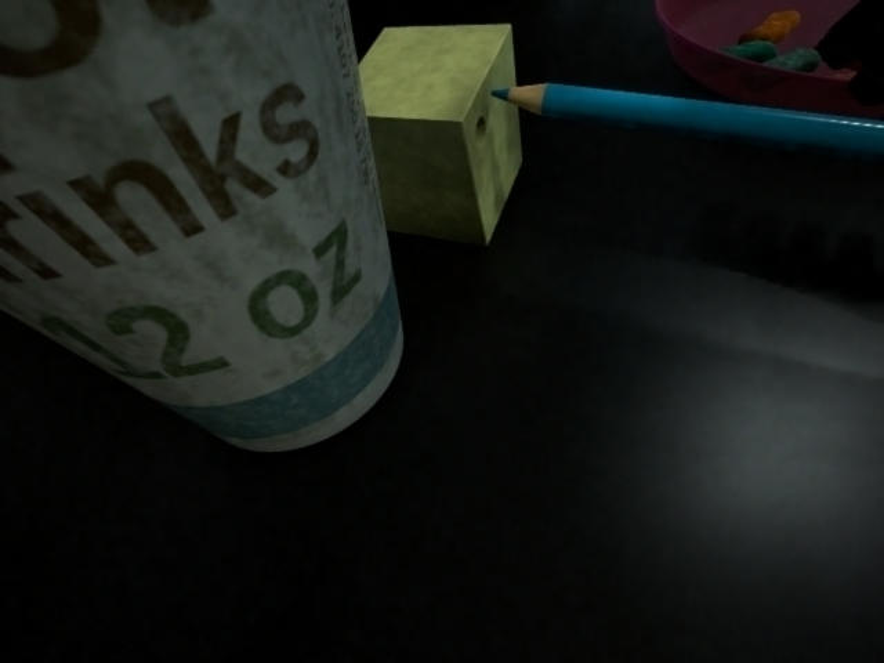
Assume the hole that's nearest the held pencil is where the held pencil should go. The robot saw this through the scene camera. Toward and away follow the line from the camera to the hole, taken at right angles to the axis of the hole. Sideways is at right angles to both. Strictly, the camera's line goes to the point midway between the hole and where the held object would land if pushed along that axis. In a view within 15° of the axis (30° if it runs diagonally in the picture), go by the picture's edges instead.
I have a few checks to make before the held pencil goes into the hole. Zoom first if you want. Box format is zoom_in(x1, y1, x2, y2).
zoom_in(420, 30, 620, 230)
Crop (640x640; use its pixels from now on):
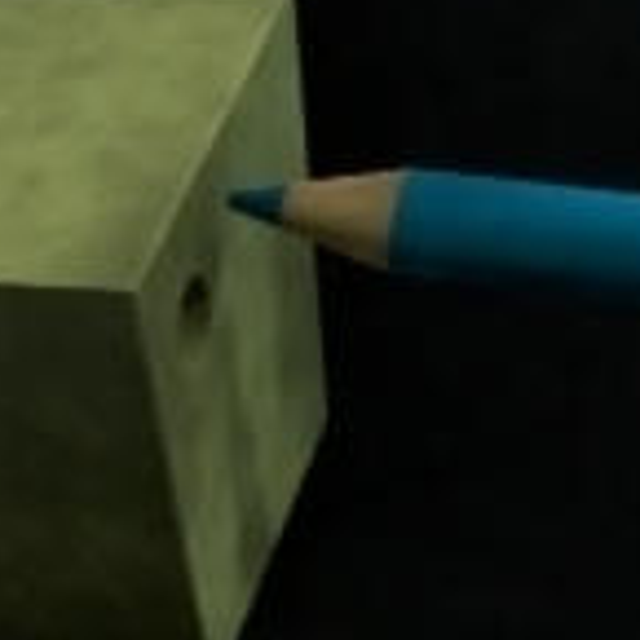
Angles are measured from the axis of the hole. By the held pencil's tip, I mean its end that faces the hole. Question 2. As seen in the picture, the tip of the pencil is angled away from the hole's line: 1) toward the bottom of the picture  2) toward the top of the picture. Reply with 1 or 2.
2
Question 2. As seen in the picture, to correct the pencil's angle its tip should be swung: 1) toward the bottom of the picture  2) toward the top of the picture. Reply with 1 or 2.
1
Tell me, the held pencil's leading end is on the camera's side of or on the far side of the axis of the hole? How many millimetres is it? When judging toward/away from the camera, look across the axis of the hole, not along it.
camera's side, 1.4 mm
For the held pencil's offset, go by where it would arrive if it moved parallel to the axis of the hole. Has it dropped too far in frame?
No
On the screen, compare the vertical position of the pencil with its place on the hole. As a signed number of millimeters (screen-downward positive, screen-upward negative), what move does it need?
+9.2 mm
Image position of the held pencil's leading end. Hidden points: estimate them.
(227, 199)
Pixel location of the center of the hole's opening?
(194, 323)
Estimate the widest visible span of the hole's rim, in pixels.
100 px
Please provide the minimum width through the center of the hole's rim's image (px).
31 px
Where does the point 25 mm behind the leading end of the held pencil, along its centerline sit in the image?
(539, 239)
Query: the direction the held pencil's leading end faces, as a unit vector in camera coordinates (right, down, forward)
[-0.89, -0.31, 0.35]
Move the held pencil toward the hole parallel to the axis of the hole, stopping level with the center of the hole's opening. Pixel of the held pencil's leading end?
(197, 198)
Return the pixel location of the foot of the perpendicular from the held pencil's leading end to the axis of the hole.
(222, 325)
